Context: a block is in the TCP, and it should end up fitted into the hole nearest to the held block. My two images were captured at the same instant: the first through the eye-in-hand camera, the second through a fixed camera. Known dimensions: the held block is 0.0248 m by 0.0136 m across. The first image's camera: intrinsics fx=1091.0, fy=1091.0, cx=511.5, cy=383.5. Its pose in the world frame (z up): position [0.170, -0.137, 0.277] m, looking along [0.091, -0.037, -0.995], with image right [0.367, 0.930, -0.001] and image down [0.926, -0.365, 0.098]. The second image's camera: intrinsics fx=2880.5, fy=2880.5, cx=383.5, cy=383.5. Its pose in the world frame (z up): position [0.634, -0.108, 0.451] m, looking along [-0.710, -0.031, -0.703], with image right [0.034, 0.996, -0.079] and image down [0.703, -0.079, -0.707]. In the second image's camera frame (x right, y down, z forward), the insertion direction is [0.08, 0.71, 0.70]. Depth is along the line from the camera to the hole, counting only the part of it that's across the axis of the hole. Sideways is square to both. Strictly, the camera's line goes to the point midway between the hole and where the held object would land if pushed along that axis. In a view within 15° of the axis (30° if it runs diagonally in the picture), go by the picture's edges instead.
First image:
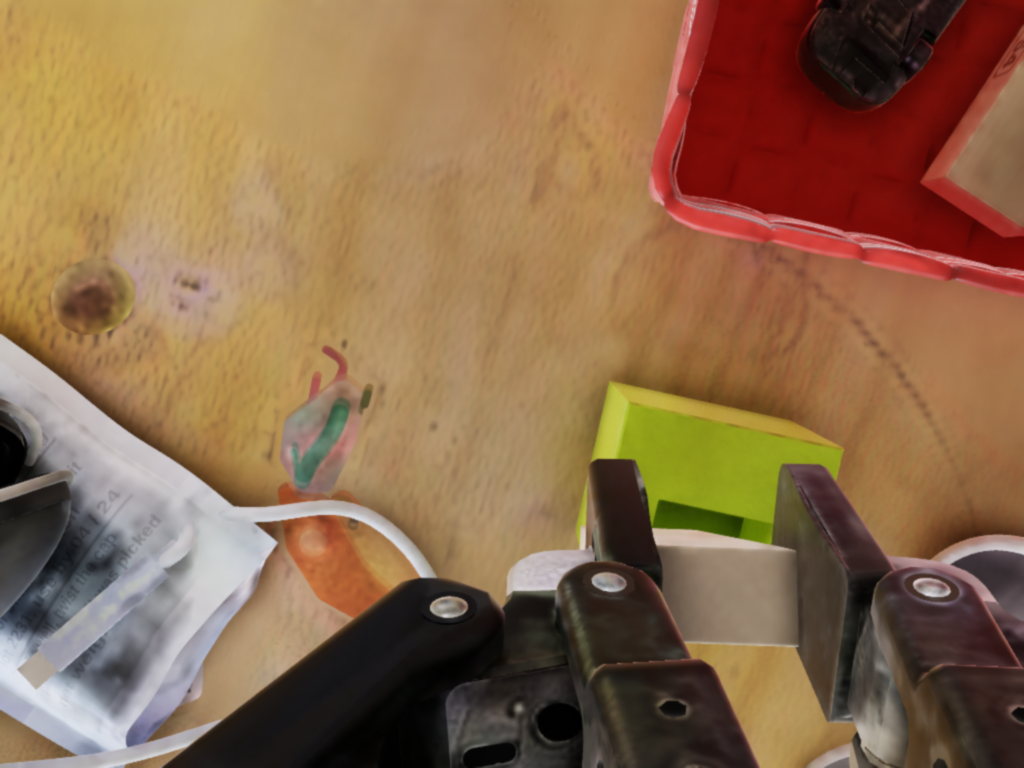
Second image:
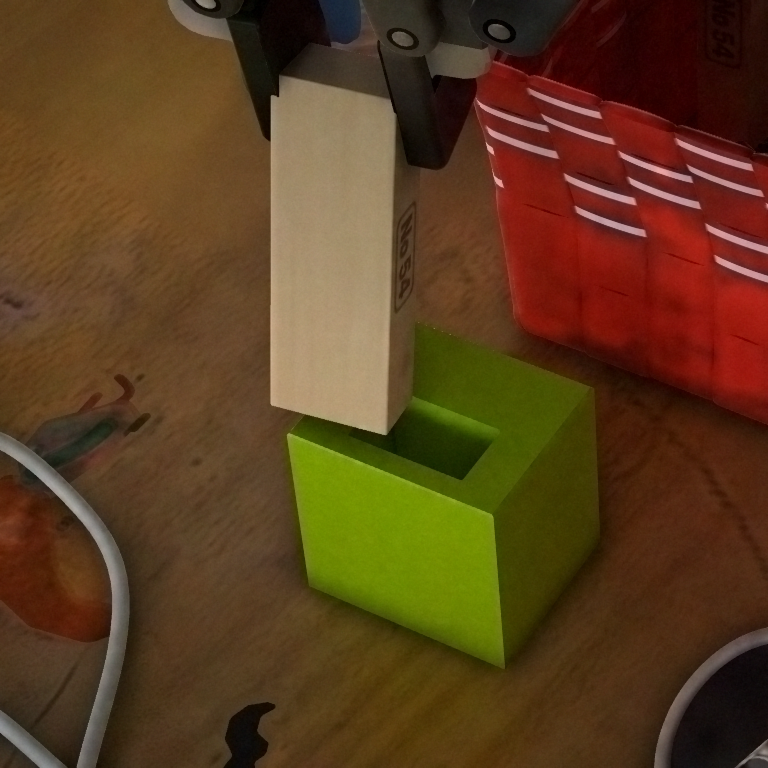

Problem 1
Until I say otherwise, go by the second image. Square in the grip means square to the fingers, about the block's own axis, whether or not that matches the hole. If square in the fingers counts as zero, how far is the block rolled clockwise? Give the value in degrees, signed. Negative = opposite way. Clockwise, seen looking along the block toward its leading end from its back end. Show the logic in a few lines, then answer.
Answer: Across its leading end, its midline runs from [283, 387] to [400, 417]
Square in the fingers, that would run from [283, 388] to [400, 417]
So it's rolled about 1° clockwise
So: +1
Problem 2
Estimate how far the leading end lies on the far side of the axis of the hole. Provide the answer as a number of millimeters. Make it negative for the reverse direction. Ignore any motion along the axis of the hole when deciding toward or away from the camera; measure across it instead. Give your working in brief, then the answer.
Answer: The second image: leading end at [341, 402], hole at [424, 432]
The first image: leading end at [637, 560], hole at [710, 545]
Let g be the gap along the axis, d the offset away from the second image's camera, and s the offset to the right in the second image
s ≈ -15.5 mm
In the second image it looks 7.5 mm out along the axis: 0.7 g + 0.72 d + 0.01 s = 7.5
In the first image it looks -6.2 mm out along the axis: 0.3 g - 0.93 d + 0.2 s = -6.2
Solving: g = 5.6 mm, d = 5.2 mm
So: +5.2
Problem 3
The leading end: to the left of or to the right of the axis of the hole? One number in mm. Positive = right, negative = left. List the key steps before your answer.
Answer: Leading end at [341, 402], hole at [424, 432]
Gap along the axis ≈ 5.8 mm
Pushed straight in, it lands at [344, 423]
Its miss has a component of 78.5 px left
Scale that way ≈ 5.07 px/mm
Offset = 78.5 / 5.07 = 15.5 mm
So: -15.5
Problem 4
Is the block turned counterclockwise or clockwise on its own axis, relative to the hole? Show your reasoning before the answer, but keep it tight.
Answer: Across its leading end, its midline runs from [283, 387] to [400, 417]
Matched to the hole, that would run from [289, 382] to [395, 423]
So it's rolled about 10° counterclockwise
So: Counterclockwise
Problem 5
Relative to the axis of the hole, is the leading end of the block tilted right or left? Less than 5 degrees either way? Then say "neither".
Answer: Left
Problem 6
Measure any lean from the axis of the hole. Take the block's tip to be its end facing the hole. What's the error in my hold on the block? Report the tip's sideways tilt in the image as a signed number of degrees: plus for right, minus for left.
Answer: -7°
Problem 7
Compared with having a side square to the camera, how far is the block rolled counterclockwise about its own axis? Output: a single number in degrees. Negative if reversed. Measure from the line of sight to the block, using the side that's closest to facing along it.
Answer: -22
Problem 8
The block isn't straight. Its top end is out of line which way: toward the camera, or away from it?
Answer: away
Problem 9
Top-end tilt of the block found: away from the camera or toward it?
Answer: The top end is tilted 9° away from the camera.
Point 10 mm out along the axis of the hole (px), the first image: [718, 557]
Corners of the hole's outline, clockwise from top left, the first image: [658, 498], [777, 524], [761, 592], [642, 566]
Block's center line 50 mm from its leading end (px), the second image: [345, 184]
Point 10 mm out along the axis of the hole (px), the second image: [420, 397]
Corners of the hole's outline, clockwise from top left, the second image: [387, 386], [501, 430], [461, 480], [347, 435]
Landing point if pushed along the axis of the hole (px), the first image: [634, 553]
